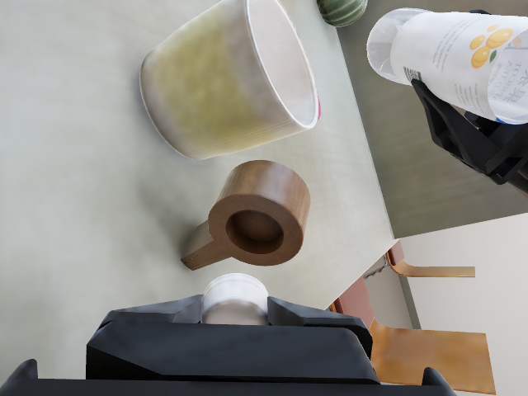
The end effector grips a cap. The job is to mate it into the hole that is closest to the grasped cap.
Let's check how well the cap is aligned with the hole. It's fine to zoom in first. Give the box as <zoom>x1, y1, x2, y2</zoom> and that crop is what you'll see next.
<zoom>160, 200, 330, 370</zoom>
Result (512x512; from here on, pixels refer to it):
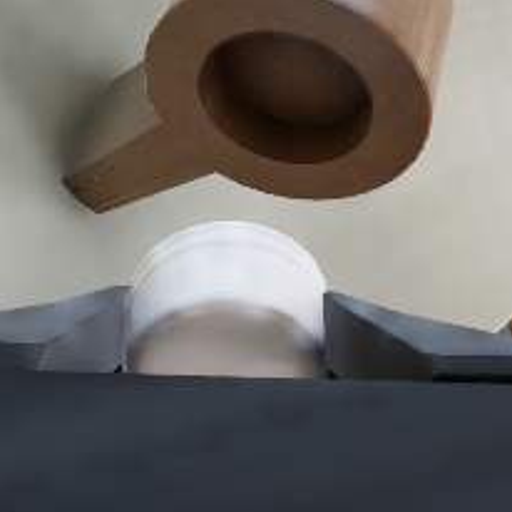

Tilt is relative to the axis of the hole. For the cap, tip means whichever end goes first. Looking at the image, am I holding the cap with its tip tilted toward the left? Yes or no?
Yes

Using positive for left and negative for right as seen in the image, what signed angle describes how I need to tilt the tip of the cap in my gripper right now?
-11°

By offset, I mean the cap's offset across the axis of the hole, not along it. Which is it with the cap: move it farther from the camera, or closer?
Move it closer to the camera, 9.3 mm.

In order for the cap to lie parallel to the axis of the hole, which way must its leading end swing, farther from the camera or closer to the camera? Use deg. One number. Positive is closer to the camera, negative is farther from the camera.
17

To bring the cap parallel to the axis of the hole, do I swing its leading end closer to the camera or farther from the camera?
closer
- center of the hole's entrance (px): (284, 100)
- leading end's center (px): (228, 300)
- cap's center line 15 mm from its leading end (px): (226, 367)
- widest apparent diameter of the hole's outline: 180 px
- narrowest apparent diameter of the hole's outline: 126 px
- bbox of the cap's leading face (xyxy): [129, 219, 326, 375]
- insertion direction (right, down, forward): [0.21, -0.61, 0.76]
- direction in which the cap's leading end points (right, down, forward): [-0.05, -0.43, 0.90]
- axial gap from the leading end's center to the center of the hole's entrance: 36.9 mm
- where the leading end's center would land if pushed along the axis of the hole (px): (282, 137)
